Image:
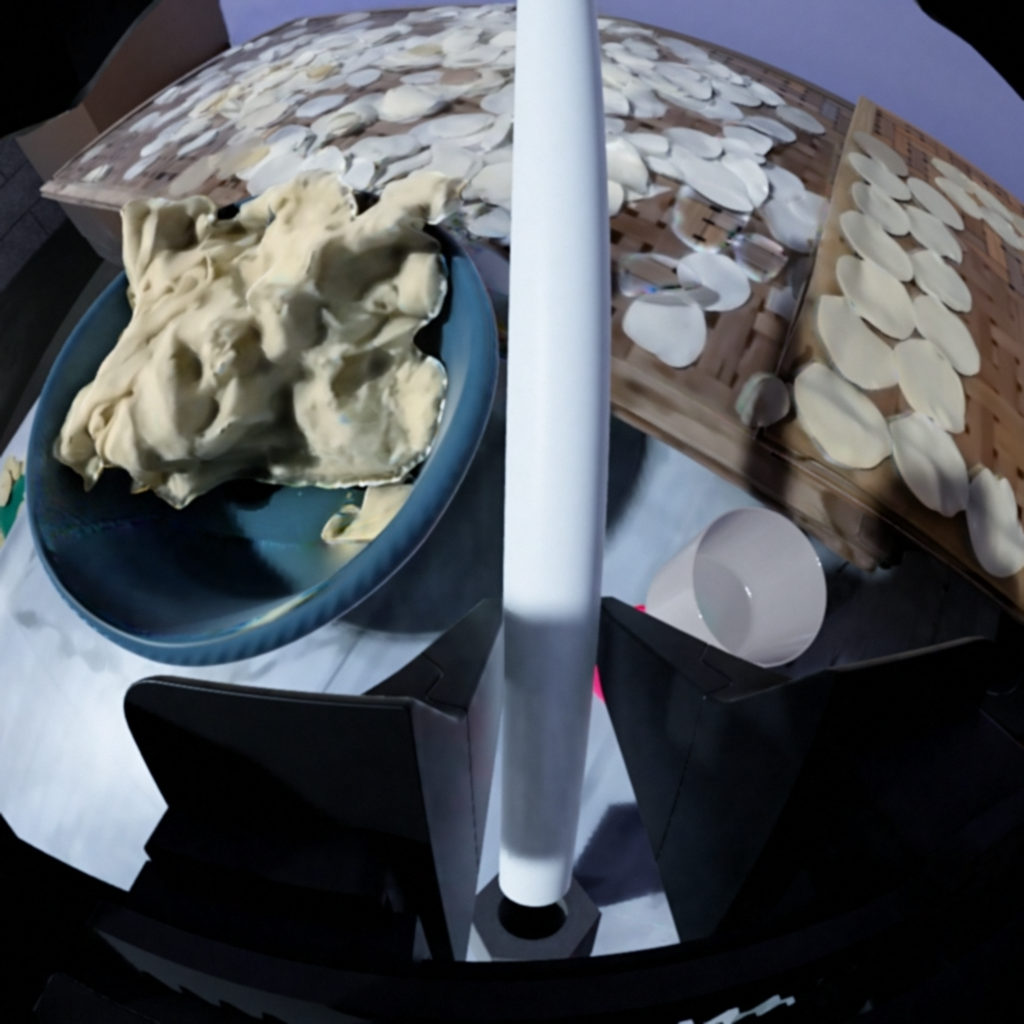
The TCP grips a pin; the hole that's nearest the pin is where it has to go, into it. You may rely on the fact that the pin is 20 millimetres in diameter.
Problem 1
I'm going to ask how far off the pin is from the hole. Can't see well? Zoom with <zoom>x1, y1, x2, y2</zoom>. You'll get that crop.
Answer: <zoom>290, 570, 660, 940</zoom>
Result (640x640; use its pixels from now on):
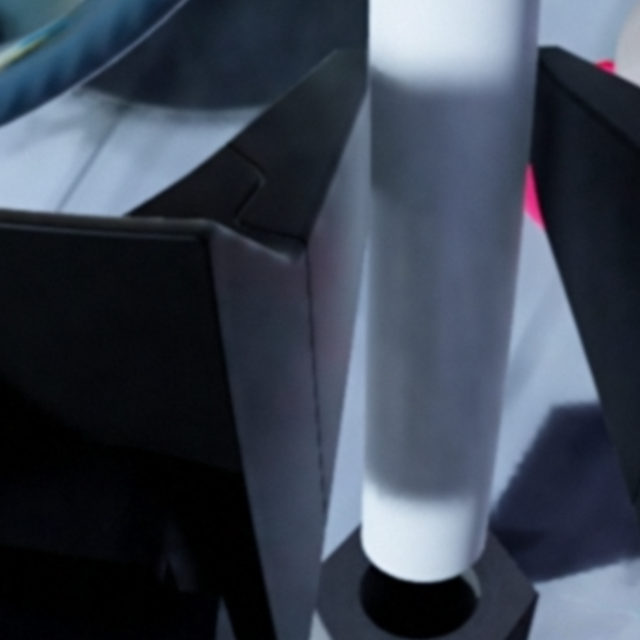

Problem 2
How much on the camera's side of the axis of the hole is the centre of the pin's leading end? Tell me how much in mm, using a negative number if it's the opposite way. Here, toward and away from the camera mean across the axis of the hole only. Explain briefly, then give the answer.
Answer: Leading end at x=423, y=537, hole at x=419, y=591
Gap along the axis ≈ 29.4 mm
Pushed straight in, it lands at x=420, y=616
Its miss has a component of 25.0 px towards the camera
Scale that way ≈ 4.15 px/mm
Offset = 25.0 / 4.15 = 6.0 mm
Answer: +6.0

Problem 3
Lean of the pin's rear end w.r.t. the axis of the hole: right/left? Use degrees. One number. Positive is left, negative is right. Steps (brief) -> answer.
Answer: Leading end at x=423, y=537
50 mm back along its center line: x=440, y=307
If it were straight, that would be at x=431, y=329
The difference has a component of 8.4 px right
At about 7.58 px/mm, that's 8.4 / 7.58 = 1.1 mm
Its rear end leans asin(1.1 / 50) = 1° that way, so its leading end points left
Answer: -1

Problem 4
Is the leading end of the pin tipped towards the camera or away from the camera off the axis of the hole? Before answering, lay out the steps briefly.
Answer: If it were straight, the pin would be seen about 34° from end-on
It's seen about 39° from end-on
Its rear end leans 39 - 34 = 5° away from the camera, so its leading end points towards the camera
Answer: Towards

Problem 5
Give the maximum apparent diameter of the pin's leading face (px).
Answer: 122 px

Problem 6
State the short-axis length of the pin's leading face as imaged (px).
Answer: 86 px

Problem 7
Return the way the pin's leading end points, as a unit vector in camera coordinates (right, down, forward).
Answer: [-0.02, 0.99, 0.15]

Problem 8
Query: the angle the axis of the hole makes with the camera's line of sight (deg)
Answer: 30°

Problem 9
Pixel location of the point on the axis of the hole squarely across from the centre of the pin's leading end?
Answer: x=422, y=510
